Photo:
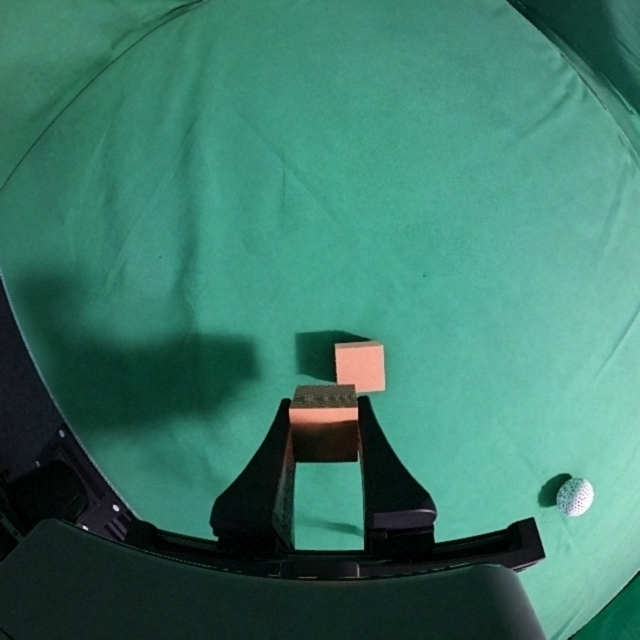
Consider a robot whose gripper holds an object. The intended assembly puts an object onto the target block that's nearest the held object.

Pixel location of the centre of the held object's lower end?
[326, 409]

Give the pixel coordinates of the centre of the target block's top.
[360, 370]

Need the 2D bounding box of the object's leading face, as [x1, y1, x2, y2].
[296, 383, 355, 433]

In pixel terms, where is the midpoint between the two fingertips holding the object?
[325, 409]

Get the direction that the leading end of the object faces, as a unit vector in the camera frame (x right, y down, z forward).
[0.06, -0.16, 0.99]

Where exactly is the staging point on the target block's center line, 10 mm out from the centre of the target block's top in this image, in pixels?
[361, 373]

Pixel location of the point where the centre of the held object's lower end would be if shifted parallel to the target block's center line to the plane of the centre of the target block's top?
[327, 393]

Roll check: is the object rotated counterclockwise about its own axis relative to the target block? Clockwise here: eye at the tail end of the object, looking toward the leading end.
no

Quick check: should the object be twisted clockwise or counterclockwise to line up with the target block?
counterclockwise

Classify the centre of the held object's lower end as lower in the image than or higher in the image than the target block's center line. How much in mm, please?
lower, 16 mm

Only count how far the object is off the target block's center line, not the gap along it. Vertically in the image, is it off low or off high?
Low

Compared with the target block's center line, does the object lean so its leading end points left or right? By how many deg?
right, 1 degree

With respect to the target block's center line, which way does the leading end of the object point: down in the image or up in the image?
up

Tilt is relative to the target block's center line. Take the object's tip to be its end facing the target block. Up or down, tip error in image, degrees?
Up 7°

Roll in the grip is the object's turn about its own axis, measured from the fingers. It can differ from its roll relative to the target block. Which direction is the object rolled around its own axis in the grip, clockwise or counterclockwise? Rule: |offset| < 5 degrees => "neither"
neither
